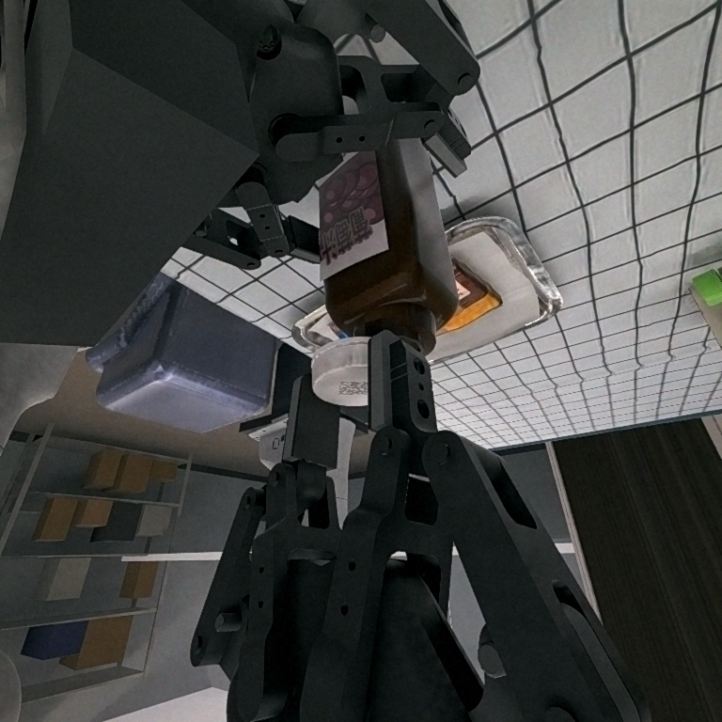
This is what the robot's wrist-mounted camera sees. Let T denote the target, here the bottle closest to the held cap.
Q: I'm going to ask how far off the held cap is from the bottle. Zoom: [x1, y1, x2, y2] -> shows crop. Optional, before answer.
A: [240, 200, 490, 450]
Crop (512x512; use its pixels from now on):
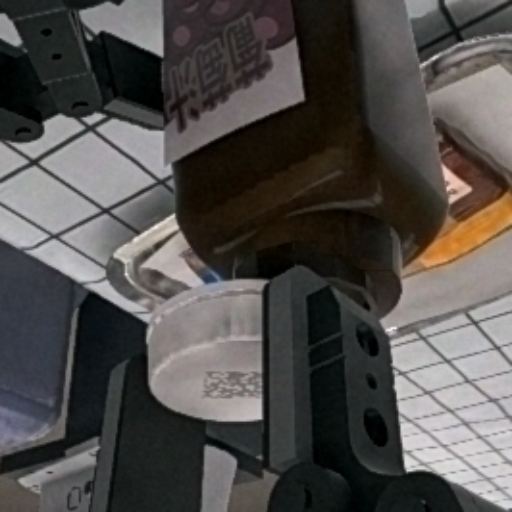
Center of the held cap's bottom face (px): [241, 330]
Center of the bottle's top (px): [304, 314]
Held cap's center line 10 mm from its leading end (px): [243, 373]
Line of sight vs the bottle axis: 60°
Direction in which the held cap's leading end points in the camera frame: [-0.05, -0.87, 0.49]
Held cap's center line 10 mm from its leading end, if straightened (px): [242, 374]
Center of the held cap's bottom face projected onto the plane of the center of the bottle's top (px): [240, 288]
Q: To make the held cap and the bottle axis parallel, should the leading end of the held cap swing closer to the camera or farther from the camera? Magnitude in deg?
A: Closer, 1°
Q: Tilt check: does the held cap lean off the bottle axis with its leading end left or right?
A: Left
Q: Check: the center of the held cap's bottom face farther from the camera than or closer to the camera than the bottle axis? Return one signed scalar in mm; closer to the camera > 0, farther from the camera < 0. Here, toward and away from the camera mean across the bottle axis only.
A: 12.3
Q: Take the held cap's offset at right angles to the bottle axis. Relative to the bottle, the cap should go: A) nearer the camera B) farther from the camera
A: B
